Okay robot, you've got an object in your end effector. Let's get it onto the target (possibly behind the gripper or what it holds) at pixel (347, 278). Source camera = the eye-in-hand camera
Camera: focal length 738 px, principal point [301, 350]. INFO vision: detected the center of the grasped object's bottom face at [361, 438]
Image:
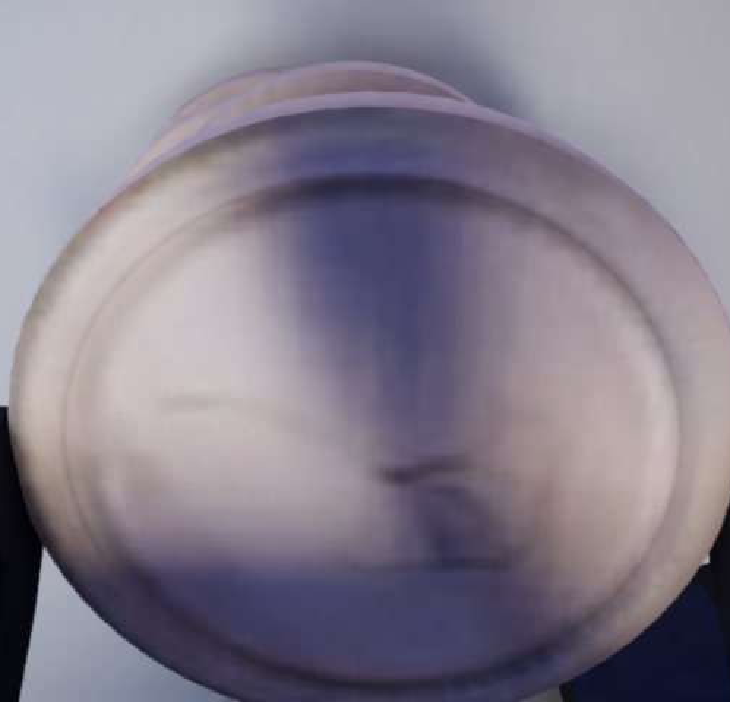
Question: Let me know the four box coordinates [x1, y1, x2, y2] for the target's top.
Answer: [148, 68, 549, 439]
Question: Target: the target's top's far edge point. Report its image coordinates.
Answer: [366, 439]
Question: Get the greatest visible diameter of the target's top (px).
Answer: 402 px
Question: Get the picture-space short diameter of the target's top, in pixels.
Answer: 368 px
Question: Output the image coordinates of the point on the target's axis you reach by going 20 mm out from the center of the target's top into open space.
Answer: [353, 325]
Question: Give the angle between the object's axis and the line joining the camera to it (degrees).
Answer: 32.7°
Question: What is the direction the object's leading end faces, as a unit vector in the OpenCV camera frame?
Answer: [0.07, -0.44, 0.90]
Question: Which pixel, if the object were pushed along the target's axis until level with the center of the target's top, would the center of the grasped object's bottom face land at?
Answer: [340, 243]
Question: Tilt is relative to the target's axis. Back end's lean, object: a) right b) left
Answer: b
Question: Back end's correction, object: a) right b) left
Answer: a
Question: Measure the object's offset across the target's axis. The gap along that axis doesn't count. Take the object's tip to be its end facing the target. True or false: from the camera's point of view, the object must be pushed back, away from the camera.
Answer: True
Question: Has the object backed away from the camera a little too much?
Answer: No
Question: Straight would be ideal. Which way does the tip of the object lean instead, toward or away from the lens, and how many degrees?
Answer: Away from the lens, 4.3°
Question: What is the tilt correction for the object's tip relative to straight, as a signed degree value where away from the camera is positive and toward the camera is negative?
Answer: -4.3°
